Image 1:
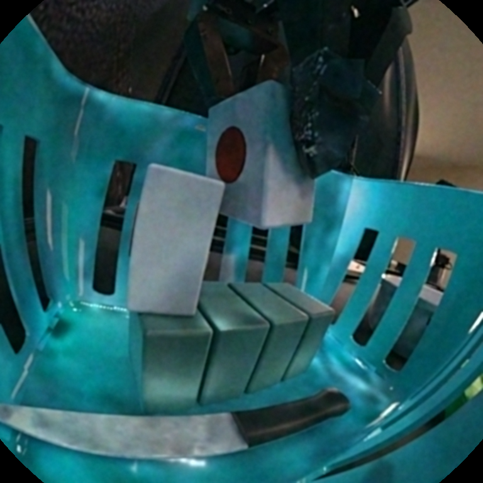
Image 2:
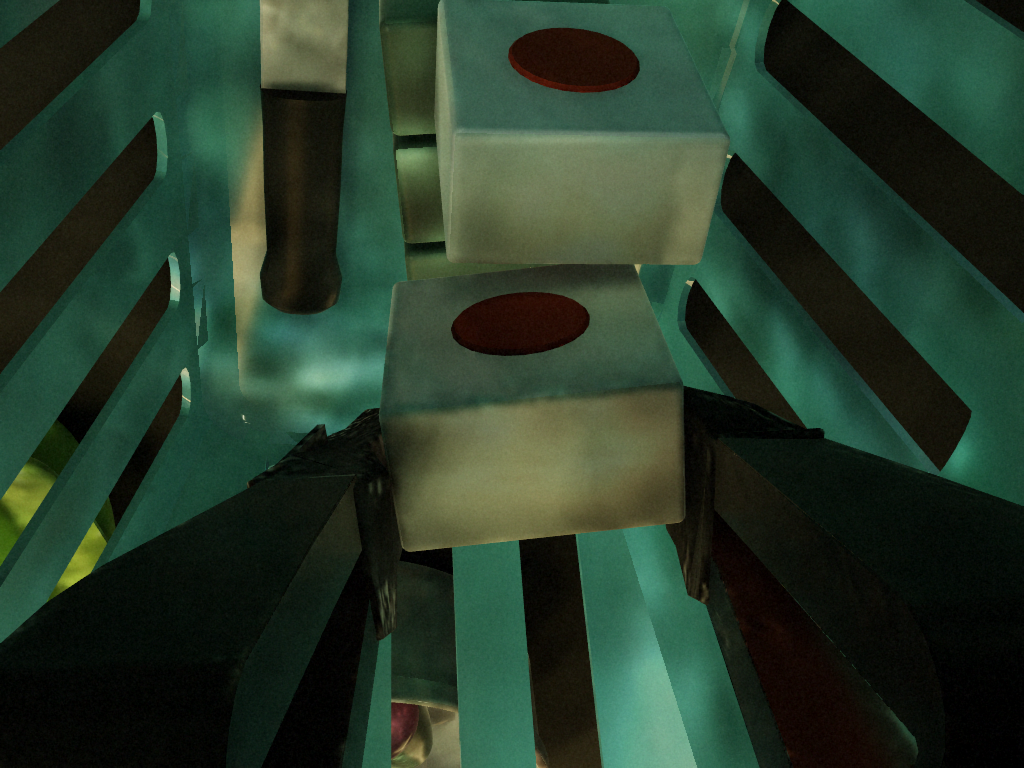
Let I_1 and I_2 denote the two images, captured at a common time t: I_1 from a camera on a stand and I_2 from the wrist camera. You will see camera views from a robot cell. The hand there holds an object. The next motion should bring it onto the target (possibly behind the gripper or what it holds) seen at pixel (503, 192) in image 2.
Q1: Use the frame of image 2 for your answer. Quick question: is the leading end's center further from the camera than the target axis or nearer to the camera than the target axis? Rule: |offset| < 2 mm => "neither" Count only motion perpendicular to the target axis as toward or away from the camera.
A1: Further

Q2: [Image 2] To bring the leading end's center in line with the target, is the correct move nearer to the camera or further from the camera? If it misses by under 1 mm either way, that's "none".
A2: Nearer

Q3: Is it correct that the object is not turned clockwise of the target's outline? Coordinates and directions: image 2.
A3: Yes

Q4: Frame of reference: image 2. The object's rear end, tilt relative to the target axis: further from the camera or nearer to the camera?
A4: Nearer

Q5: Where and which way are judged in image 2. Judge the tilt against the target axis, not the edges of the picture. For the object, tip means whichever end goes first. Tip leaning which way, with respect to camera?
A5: Away from the camera.

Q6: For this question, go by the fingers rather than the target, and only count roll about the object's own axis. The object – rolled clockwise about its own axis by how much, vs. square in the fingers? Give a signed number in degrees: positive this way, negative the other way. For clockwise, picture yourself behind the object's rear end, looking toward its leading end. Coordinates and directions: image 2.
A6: -2

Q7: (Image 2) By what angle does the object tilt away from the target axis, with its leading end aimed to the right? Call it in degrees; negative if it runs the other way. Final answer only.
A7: 0
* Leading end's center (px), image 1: [253, 215]
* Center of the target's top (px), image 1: [222, 300]
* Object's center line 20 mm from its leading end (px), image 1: [256, 156]
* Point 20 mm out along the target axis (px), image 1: [235, 248]
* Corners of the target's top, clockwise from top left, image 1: [182, 279], [223, 281], [272, 323], [219, 330]
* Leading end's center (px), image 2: [518, 329]
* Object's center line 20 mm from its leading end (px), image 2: [527, 393]
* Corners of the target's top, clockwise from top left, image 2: [391, 148], [610, 133], [605, 232], [403, 247]
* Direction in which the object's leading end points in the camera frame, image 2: [-0.06, -0.47, 0.88]
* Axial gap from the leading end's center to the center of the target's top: 3.24 cm
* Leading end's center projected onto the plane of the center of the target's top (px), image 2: [499, 208]
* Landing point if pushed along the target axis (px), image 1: [230, 300]
